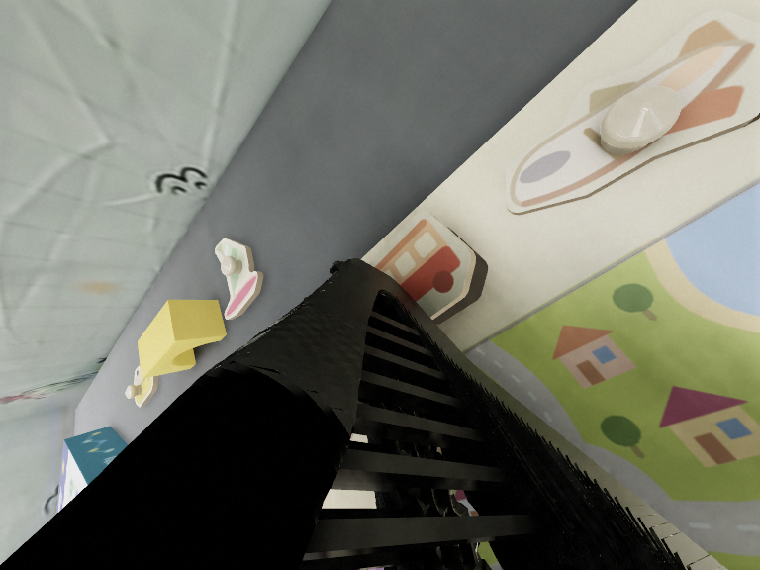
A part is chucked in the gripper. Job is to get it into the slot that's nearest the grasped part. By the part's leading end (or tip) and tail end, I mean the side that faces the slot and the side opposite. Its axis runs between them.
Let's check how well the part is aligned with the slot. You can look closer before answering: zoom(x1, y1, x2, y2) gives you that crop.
zoom(290, 110, 600, 420)
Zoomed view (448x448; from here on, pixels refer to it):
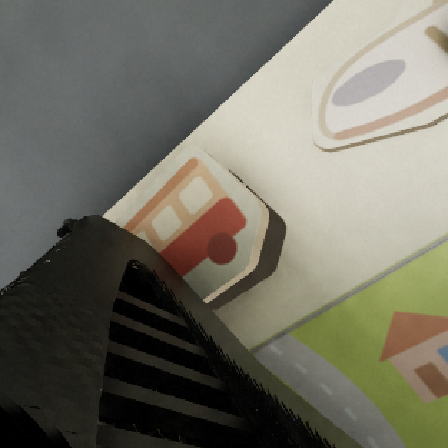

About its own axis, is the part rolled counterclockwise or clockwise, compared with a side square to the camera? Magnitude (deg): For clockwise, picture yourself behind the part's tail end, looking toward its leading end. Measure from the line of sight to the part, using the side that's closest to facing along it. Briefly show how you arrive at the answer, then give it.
Across its leading end, its midline runs from [115, 234] to [166, 332]
Square to the camera, that would run from [140, 221] to [137, 339]
So it's rolled about 35° counterclockwise
Answer: 35 degrees counterclockwise

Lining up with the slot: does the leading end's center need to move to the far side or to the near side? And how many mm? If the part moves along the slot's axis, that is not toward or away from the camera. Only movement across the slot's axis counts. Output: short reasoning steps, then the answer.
Leading end at [139, 279], slot at [160, 280]
Gap along the axis ≈ 10.5 mm
Pushed straight in, it lands at [158, 279]
Its miss has a component of 1.6 px to the far side
Scale that way ≈ 3.52 px/mm
Offset = 1.6 / 3.52 = 0.5 mm
Answer: 0.5 mm to the near side

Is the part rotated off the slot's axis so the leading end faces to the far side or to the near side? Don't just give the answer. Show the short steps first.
Leading end at [139, 279]
10 mm back along its center line: [109, 278]
If it were straight, that would be at [115, 279]
The difference has a component of 6.5 px to the far side
At about 4.05 px/mm, that's 6.5 / 4.05 = 1.6 mm
Its tail end leans asin(1.6 / 10) = 9° that way, so its leading end points to the near side
Answer: Near side

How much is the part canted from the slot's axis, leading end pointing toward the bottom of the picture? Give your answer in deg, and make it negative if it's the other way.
1

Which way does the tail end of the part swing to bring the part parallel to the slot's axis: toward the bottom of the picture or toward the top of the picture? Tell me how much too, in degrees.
1 degree down
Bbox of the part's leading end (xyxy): [53, 157, 265, 375]
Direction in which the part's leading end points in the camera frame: [0.64, 0.07, 0.76]
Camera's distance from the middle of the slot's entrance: 8.7 cm
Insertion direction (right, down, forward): [0.51, 0.07, 0.86]
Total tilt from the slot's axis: 9 degrees
